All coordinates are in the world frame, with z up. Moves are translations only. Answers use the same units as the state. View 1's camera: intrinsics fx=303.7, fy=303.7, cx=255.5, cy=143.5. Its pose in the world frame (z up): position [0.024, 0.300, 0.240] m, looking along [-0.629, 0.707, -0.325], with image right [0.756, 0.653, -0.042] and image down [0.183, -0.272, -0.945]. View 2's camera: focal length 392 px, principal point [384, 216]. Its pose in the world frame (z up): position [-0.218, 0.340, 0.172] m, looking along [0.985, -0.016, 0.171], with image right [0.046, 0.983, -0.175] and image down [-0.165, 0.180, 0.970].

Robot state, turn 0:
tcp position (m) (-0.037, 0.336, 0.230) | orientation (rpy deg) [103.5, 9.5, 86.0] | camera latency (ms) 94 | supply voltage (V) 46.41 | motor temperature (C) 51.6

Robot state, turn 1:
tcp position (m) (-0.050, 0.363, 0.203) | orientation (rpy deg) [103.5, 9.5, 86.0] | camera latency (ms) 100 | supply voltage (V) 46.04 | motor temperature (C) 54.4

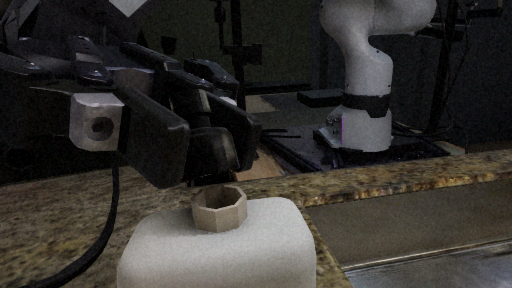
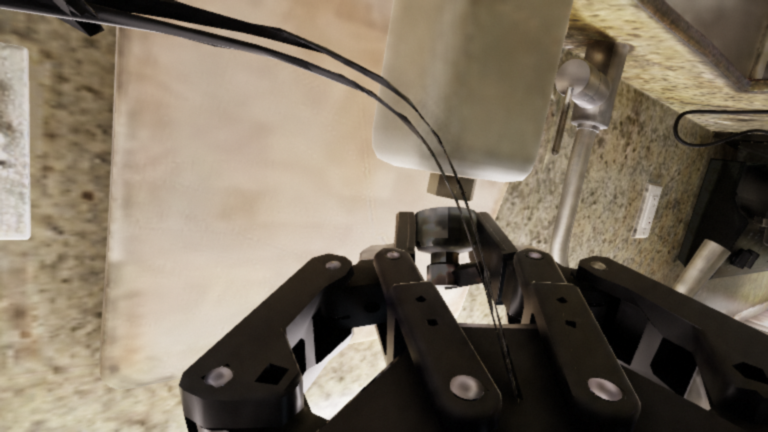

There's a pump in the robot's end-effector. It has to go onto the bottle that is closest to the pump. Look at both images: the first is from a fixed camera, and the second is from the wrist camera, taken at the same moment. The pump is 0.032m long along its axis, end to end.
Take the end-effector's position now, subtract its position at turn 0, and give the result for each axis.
(-0.013, 0.027, -0.027)
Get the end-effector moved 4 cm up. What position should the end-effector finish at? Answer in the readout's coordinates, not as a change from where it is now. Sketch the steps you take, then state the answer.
Now at (-0.050, 0.363, 0.203)
Move by (0.000, 0.000, 0.040)
x: -0.050 + 0.000 = -0.050
y: 0.363 + 0.000 = 0.363
z: 0.203 + 0.040 = 0.243
=> (-0.050, 0.363, 0.243)
